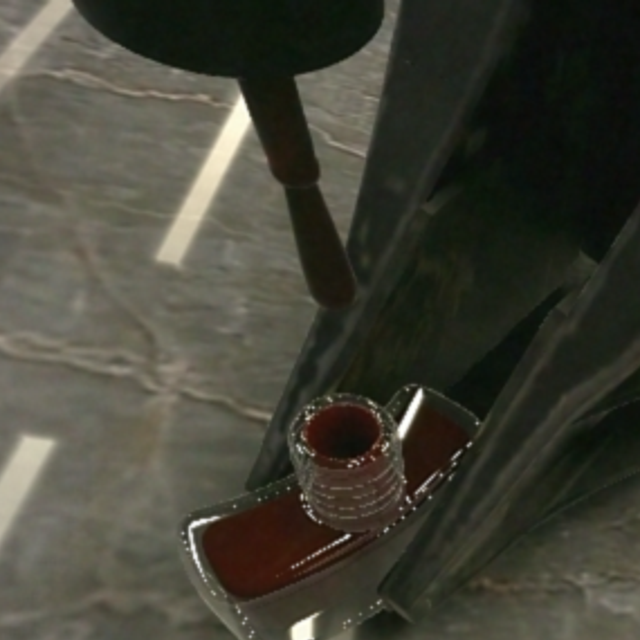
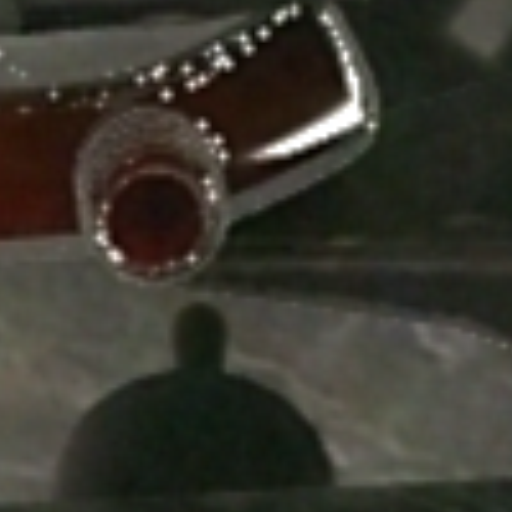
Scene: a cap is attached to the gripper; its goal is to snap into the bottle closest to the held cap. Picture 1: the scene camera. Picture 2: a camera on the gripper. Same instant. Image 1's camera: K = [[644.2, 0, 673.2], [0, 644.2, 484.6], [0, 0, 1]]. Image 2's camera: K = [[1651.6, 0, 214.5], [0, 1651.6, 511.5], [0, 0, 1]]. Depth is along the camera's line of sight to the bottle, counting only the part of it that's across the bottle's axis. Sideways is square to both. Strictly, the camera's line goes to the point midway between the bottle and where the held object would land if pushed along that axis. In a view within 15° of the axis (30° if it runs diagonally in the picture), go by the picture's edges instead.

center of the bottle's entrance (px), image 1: (343, 431)
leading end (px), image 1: (336, 298)
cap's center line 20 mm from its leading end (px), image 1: (264, 78)
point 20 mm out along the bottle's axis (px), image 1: (318, 312)
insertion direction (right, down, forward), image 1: [-0.31, 0.46, 0.83]
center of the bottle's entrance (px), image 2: (155, 220)
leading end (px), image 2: (199, 322)
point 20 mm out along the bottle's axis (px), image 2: (172, 318)
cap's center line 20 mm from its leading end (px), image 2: (194, 457)
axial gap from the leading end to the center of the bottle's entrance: 21 mm
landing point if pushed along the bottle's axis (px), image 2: (177, 218)
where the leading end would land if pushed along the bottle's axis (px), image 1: (358, 425)

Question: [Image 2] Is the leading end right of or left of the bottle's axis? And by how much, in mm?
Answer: right, 2 mm

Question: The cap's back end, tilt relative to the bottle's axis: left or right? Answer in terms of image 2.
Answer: left

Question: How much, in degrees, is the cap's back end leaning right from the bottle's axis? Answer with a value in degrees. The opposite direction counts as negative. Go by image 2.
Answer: -5.4

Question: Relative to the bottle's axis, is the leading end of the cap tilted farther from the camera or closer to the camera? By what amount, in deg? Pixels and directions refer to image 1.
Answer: farther, 1.2°
